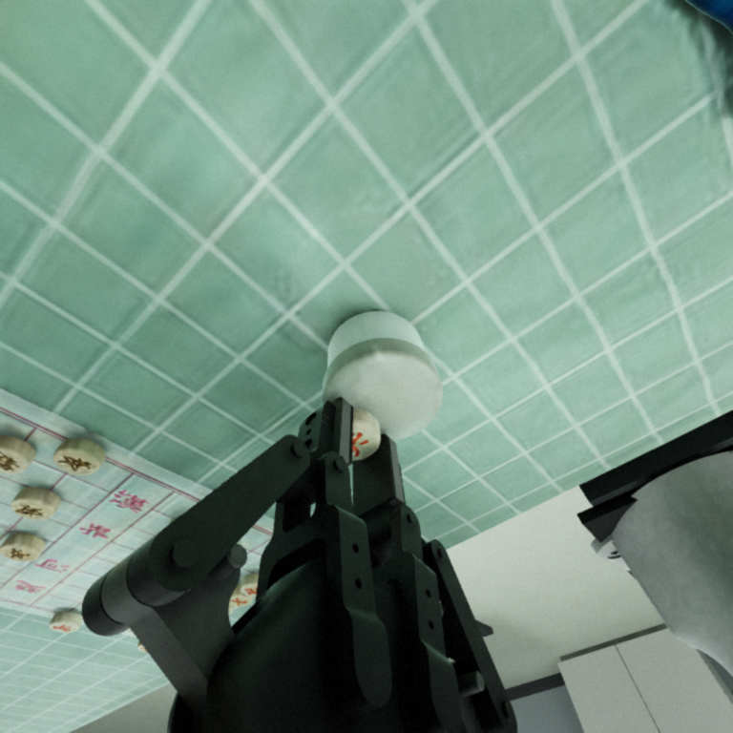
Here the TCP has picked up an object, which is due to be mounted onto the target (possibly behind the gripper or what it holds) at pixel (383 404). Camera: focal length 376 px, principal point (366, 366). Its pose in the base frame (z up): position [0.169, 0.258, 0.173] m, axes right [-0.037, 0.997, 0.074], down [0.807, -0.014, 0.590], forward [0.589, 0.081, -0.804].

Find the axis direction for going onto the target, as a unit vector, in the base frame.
[0.00, 0.00, -1.00]
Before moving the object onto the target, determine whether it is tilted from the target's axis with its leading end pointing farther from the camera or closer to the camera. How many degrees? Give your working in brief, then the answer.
If it were straight, the object would be seen about 45° from end-on
It's seen about 42° from end-on
Its rear end leans 45 - 42 = 3° closer to the camera, so its leading end points farther from the camera
Final answer: 3° farther
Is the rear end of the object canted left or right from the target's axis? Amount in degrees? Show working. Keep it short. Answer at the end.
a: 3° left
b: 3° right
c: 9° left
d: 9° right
Leading end at (353, 427)
10 mm back along its center line: (352, 442)
If it were straight, that would be at (354, 443)
The difference has a component of 1.2 px left
At about 2.21 px/mm, that's 1.2 / 2.21 = 0.5 mm
Its rear end leans asin(0.5 / 10) = 3° that way, so its leading end points right
Final answer: a
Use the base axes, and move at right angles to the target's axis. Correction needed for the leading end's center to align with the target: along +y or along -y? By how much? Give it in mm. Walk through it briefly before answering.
Move right ≈ 15.3 mm, along [-0.12, 0.99, 0.00]
Move farther from the camera ≈ -11.3 mm, along [0.99, 0.12, 0.00]
y: 15.3 × 0.99 + -11.3 × 0.12 = 13.8 mm
Final answer: 13.8 mm +y
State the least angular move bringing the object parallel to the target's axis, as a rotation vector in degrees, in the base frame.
[-4, 3, 0]
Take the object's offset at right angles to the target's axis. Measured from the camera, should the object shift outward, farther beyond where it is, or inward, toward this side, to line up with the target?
Inward
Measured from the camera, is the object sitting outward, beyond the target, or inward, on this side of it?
Outward
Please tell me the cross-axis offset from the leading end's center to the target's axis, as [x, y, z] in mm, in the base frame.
[-13.0, 13.9, 0.0]
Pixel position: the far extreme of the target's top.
(386, 444)
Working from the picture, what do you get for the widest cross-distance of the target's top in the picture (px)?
120
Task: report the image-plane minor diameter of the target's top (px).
89
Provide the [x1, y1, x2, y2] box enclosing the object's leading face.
[327, 407, 379, 446]
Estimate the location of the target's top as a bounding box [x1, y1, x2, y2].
[323, 354, 442, 444]
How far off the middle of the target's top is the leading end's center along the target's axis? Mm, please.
1.7 mm
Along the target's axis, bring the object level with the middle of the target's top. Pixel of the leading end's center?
(353, 425)
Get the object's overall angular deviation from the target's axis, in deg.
5
